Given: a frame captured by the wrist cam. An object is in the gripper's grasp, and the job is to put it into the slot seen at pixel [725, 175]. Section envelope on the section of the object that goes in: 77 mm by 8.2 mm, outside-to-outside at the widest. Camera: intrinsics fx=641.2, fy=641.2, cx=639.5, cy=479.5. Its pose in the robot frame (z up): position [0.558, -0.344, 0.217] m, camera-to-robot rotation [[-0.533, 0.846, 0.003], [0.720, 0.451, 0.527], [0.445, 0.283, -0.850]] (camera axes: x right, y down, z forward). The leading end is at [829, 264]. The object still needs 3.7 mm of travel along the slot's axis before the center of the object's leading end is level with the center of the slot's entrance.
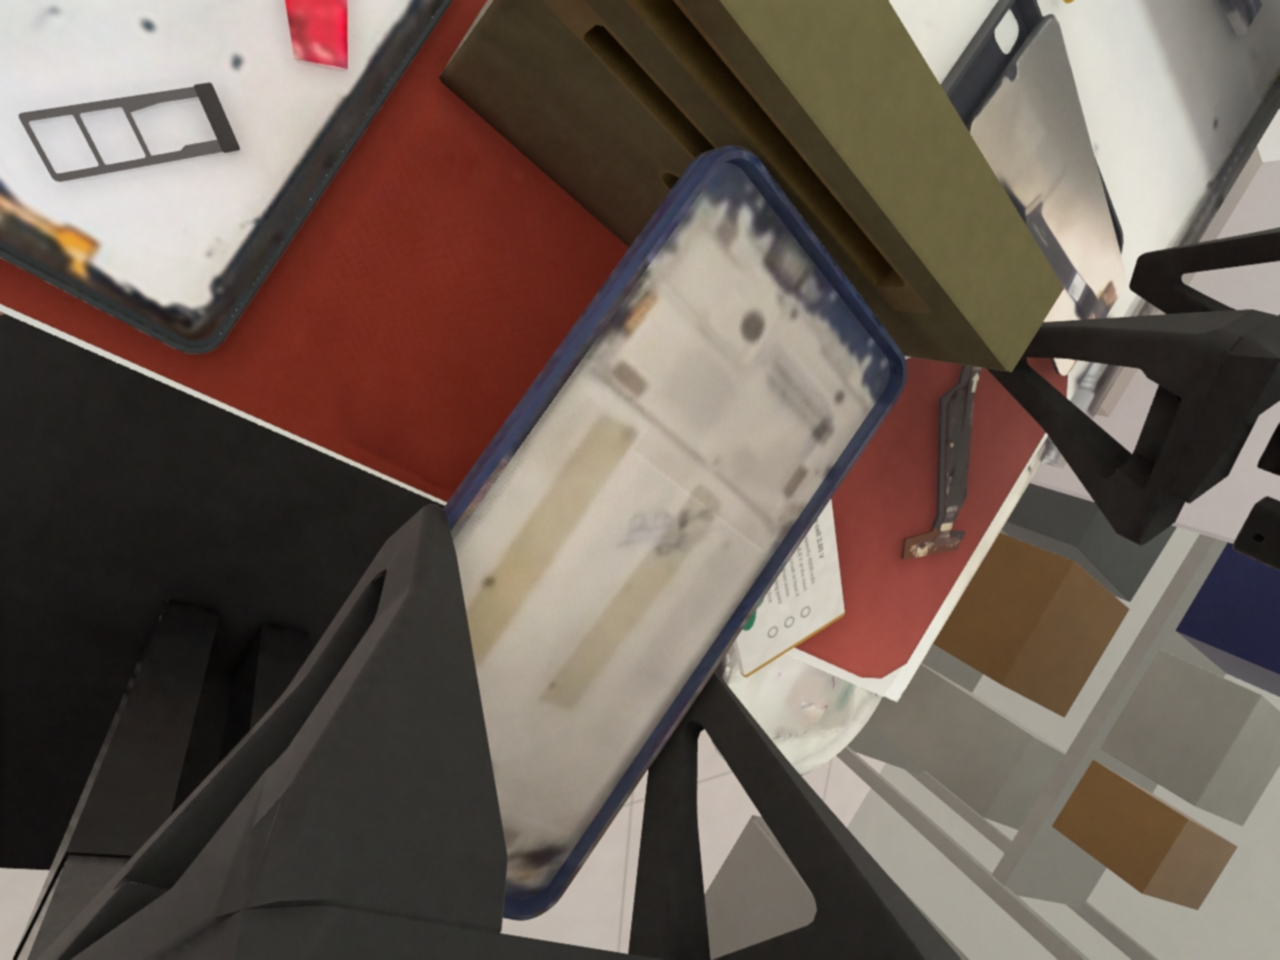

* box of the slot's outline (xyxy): [581, 21, 839, 285]

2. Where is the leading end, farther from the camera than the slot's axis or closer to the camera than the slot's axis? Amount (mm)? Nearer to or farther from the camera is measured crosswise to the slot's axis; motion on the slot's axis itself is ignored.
farther, 1 mm

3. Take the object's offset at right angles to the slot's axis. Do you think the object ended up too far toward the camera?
No

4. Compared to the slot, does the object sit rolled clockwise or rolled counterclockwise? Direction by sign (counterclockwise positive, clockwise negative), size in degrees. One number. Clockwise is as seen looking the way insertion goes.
-1

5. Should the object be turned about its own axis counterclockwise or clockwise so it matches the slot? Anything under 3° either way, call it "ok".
ok

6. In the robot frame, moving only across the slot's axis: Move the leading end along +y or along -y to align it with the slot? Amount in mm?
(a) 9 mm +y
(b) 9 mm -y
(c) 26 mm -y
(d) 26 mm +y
c

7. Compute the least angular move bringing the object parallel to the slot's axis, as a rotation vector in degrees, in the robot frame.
[0, 1, 4]

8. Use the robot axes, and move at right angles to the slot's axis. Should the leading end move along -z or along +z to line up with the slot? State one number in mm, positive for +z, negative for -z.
-14
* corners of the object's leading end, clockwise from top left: [724, 146], [750, 138], [913, 361], [887, 357]

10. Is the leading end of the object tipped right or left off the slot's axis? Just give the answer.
right

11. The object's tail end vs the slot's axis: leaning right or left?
left

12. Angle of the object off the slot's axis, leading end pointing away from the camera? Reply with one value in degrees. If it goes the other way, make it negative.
+3

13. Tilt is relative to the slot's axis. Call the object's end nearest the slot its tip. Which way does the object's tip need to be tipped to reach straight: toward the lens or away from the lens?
Toward the lens, by 3°.
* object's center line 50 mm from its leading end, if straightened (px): [709, 455]
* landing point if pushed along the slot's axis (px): [838, 250]
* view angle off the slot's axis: 65°
